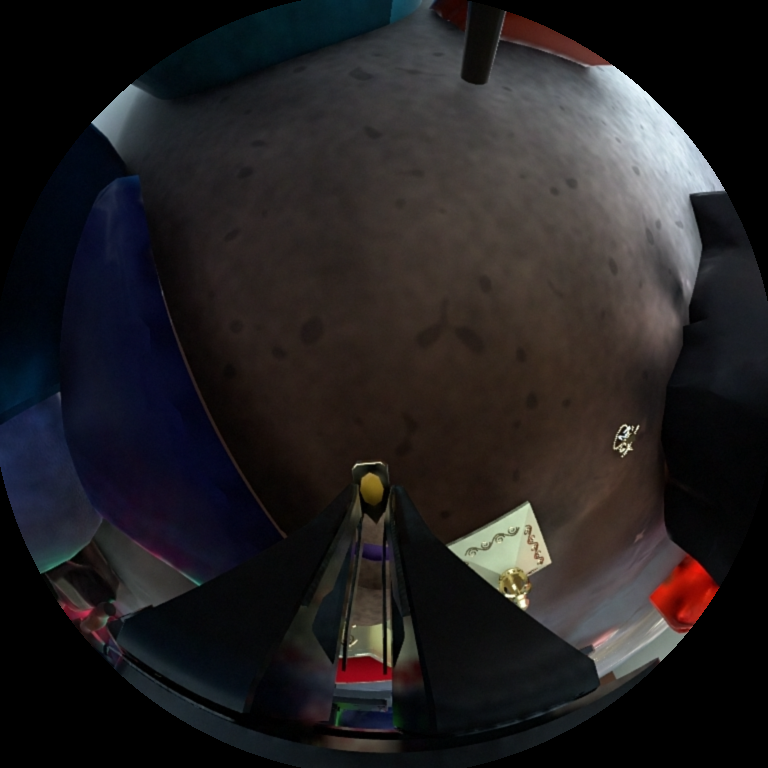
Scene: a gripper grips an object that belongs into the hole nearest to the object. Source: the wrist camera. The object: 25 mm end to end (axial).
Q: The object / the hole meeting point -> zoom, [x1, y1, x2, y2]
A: [270, 440, 480, 650]
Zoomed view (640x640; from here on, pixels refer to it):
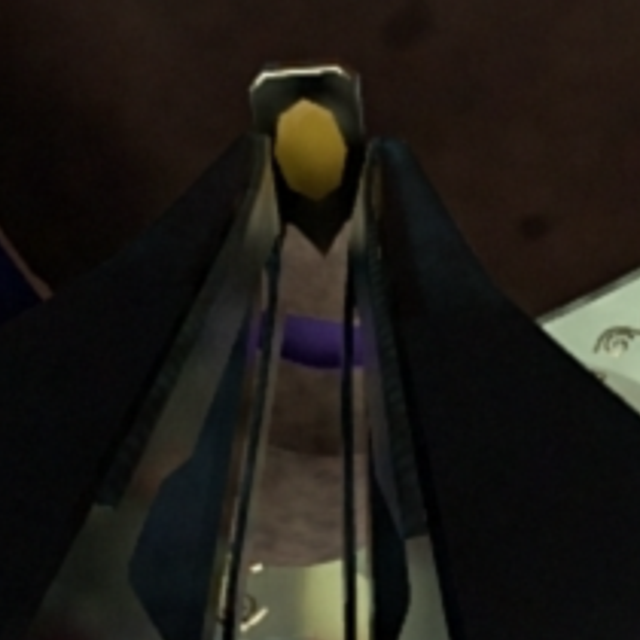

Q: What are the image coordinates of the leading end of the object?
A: (325, 253)

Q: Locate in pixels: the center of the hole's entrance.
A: (316, 343)

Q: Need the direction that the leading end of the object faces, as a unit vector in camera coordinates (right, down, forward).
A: [0.09, 0.99, 0.08]

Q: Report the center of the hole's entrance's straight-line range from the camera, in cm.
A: 12.5 cm

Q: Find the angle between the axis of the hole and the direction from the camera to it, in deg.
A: 43 degrees

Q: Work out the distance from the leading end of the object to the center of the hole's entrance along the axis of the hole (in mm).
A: 24.5 mm

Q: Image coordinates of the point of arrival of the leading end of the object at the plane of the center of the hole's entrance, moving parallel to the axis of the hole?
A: (293, 377)

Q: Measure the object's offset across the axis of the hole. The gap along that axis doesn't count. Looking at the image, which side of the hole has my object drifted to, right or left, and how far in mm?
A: Left, 1.9 mm

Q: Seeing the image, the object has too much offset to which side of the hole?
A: The left

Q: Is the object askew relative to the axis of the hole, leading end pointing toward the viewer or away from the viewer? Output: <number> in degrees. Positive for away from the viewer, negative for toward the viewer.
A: -5

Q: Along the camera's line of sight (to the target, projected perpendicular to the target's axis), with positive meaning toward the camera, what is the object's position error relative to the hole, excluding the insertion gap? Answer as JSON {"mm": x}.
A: {"mm": 7.5}

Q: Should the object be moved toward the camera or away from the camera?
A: away from the camera

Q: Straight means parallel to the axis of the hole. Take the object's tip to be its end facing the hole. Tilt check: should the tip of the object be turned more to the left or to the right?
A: left

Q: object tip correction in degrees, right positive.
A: -17
